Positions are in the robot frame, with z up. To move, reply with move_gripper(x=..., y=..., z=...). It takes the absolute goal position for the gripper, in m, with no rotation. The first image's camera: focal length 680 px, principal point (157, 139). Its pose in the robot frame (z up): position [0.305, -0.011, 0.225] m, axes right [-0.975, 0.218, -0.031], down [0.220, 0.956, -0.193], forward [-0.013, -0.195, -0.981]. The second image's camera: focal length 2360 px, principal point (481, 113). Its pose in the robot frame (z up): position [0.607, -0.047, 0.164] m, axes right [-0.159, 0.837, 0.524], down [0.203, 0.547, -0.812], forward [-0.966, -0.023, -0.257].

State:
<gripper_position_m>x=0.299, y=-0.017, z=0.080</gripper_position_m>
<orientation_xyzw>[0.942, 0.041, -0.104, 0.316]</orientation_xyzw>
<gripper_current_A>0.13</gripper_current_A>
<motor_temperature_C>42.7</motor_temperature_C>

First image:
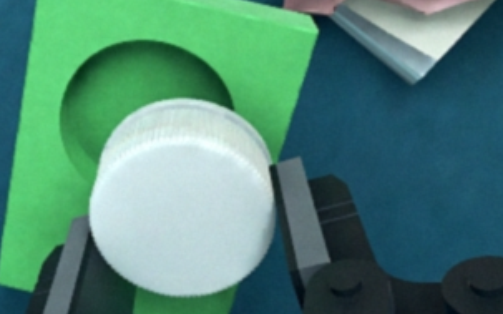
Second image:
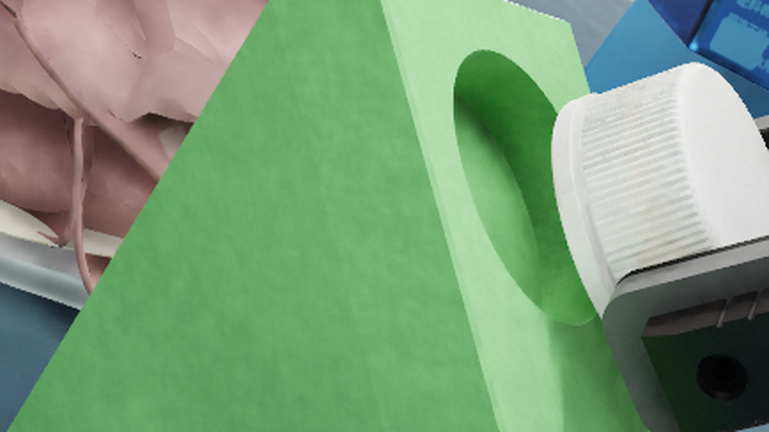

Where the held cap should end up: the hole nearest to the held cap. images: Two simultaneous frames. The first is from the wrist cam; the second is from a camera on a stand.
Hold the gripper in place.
move_gripper(x=0.299, y=-0.017, z=0.080)
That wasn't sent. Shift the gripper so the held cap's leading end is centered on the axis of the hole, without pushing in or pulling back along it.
move_gripper(x=0.306, y=-0.027, z=0.085)
